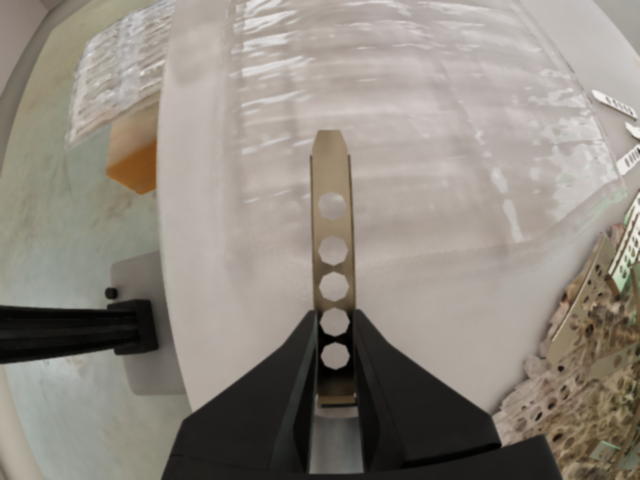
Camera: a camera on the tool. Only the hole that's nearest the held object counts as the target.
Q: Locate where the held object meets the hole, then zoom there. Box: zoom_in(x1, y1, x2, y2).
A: zoom_in(240, 270, 430, 460)
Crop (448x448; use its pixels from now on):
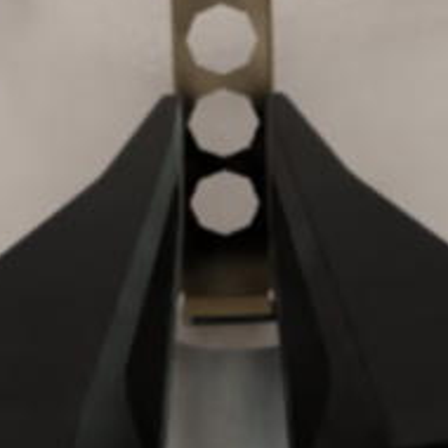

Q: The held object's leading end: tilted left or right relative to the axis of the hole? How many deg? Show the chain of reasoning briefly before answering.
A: Leading end at (226, 305)
50 mm back along its center line: (222, 36)
If it were straight, that would be at (217, 35)
The difference has a component of 4.7 px right
At about 5.8 px/mm, that's 4.7 / 5.8 = 0.8 mm
Its tail end leans asin(0.8 / 50) = 1° that way, so its leading end points left
=> 1° left

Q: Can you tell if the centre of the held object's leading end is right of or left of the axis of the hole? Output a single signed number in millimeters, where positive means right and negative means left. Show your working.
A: Leading end at (226, 305), hole at (242, 311)
Gap along the axis ≈ 3.1 mm
Pushed straight in, it lands at (227, 320)
Its miss has a component of 15.5 px left
Scale that way ≈ 5.43 px/mm
Offset = 15.5 / 5.43 = 2.9 mm
=> -2.9

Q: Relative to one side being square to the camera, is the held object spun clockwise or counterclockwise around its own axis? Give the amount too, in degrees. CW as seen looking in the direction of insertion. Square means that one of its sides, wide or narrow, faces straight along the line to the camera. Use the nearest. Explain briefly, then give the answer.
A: Across its leading end, its midline runs from (179, 306) to (274, 303)
Square to the camera, that would run from (179, 305) to (274, 303)
So it's rolled about 1° counterclockwise
=> 1° counterclockwise

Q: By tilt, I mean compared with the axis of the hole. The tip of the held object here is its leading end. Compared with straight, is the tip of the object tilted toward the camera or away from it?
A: The tip is tilted 8° away from the camera.

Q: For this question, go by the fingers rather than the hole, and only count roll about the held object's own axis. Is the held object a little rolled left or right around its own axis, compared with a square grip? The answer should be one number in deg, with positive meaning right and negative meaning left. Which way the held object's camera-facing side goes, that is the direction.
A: +1

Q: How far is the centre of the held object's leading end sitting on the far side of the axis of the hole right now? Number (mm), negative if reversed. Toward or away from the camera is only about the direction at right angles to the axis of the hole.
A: -4.3

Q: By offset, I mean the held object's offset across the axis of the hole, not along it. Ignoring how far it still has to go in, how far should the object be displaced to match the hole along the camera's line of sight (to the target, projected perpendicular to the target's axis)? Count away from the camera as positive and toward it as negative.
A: +4.3 mm

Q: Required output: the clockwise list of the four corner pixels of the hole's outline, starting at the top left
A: (189, 303), (292, 298), (300, 319), (187, 324)

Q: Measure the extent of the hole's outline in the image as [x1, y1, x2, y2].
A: [187, 298, 300, 324]

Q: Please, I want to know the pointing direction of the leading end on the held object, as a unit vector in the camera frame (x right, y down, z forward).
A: [0.03, 1.00, -0.07]

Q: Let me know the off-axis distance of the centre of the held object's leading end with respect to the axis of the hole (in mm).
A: 5.1
